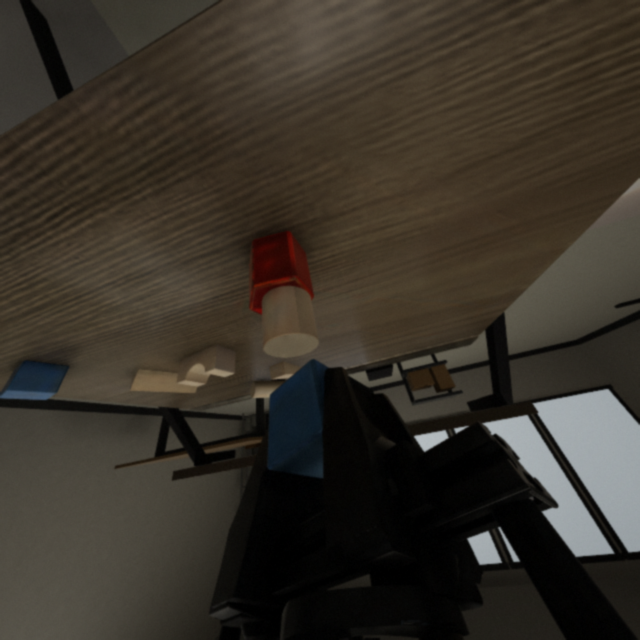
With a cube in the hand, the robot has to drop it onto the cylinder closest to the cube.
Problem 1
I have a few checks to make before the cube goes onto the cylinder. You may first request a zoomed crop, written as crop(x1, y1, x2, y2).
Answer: crop(190, 260, 370, 440)
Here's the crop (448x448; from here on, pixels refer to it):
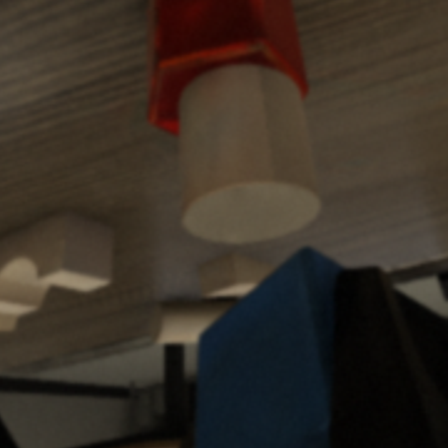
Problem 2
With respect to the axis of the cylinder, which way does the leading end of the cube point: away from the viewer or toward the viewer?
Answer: away
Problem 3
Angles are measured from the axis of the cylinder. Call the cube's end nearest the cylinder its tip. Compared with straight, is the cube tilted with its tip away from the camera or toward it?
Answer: It's tilted with its tip away from the camera.
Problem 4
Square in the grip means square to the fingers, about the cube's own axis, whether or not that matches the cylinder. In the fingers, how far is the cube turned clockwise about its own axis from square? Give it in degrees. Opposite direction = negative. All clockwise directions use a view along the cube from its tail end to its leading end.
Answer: +6
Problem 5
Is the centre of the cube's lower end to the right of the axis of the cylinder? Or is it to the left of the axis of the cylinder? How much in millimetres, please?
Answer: right, 7.7 mm
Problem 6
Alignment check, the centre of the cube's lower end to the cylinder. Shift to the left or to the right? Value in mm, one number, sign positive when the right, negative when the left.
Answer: -7.7
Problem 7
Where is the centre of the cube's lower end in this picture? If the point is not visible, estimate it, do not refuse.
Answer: [305, 317]
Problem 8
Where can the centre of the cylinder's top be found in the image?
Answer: [253, 217]
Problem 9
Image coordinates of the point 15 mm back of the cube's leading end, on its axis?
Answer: [318, 394]
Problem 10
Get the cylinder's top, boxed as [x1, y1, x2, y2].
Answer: [181, 184, 321, 243]
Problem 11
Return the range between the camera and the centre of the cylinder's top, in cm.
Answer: 10.8 cm
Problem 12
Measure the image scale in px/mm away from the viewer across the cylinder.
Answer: 2.0
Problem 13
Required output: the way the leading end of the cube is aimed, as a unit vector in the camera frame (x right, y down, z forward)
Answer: [-0.17, -0.57, 0.81]
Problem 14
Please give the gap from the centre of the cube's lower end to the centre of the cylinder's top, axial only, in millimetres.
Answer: 22.0 mm
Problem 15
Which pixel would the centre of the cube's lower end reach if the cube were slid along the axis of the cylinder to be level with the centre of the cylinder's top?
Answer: [289, 211]
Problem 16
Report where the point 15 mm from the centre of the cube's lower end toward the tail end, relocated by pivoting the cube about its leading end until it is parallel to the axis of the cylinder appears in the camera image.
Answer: [318, 405]
